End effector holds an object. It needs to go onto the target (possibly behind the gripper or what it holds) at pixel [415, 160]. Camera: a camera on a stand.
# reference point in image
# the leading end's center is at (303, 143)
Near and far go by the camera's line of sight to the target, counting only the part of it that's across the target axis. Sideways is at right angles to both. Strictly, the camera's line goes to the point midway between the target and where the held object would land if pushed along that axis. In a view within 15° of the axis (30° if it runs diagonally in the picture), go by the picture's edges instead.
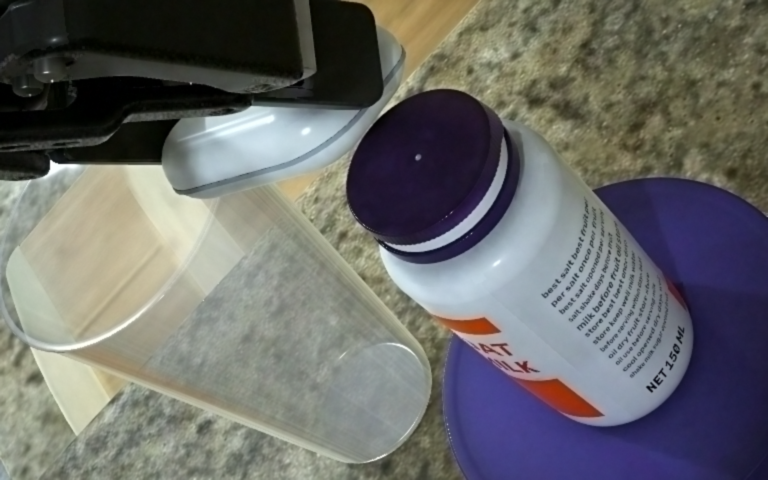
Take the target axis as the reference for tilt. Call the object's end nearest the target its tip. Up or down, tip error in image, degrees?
Down 12°
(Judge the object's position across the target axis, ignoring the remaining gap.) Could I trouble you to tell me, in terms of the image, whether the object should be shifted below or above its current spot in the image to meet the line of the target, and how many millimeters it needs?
Above, 14.3 mm
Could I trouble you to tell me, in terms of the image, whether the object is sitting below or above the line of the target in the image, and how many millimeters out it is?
Below, 14.3 mm
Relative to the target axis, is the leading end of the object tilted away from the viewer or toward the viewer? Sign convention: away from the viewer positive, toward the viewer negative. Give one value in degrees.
-22
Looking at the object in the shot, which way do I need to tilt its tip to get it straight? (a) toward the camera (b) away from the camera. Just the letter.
b
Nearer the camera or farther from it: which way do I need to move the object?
Nearer the camera.
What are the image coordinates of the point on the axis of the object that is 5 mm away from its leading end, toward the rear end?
(291, 126)
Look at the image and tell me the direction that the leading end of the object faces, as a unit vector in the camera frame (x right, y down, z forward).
[0.53, 0.75, 0.40]
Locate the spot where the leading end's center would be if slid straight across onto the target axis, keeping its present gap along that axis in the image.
(386, 132)
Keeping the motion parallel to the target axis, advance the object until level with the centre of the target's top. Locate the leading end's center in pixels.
(333, 169)
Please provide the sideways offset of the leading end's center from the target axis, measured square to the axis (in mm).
23.3
